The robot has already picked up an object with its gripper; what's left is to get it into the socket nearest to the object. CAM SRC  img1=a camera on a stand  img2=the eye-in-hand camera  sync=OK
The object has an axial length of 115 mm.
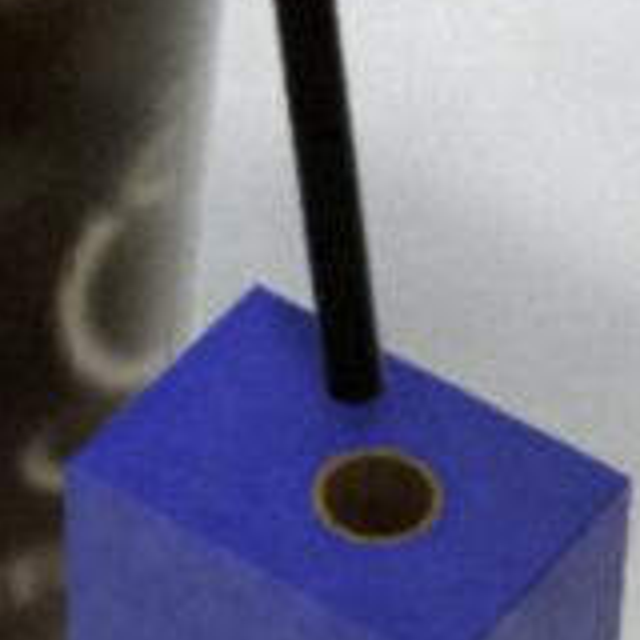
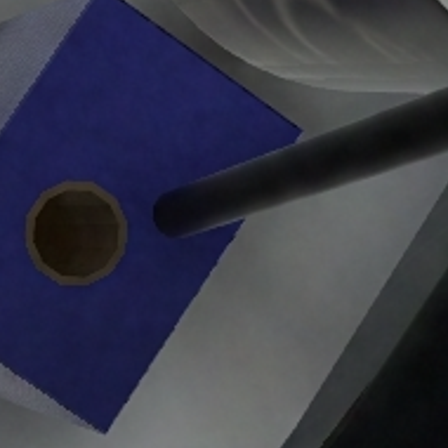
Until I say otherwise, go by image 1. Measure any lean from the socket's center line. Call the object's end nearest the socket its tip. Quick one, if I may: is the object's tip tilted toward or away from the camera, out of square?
Toward
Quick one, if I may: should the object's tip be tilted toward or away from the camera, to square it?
Away
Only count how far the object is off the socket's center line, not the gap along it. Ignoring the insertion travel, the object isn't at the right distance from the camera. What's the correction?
Bring it closer to the camera.
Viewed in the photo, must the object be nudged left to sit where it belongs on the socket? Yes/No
No
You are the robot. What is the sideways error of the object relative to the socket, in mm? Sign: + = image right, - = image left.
-1.7 mm
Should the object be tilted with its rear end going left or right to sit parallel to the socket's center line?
Right
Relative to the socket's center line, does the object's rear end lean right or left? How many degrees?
Left, 6.9°
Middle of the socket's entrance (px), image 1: [377, 496]
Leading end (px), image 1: [356, 384]
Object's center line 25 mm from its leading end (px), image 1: [318, 100]
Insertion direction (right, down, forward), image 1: [0.04, 0.77, 0.64]
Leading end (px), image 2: [175, 214]
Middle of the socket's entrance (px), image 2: [76, 233]
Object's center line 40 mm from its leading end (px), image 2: [369, 146]
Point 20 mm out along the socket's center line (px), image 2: [133, 234]
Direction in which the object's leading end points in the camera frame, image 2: [-0.36, 0.17, 0.92]
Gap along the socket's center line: 2.4 mm
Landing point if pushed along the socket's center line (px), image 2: [168, 214]
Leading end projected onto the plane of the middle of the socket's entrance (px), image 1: [355, 409]
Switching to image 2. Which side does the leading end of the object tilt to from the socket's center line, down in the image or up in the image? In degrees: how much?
Down, 6.9°
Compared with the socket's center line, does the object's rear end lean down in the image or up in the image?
Up
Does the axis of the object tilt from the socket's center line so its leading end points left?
Yes
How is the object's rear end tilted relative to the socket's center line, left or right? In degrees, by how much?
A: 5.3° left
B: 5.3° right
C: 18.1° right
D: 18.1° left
B
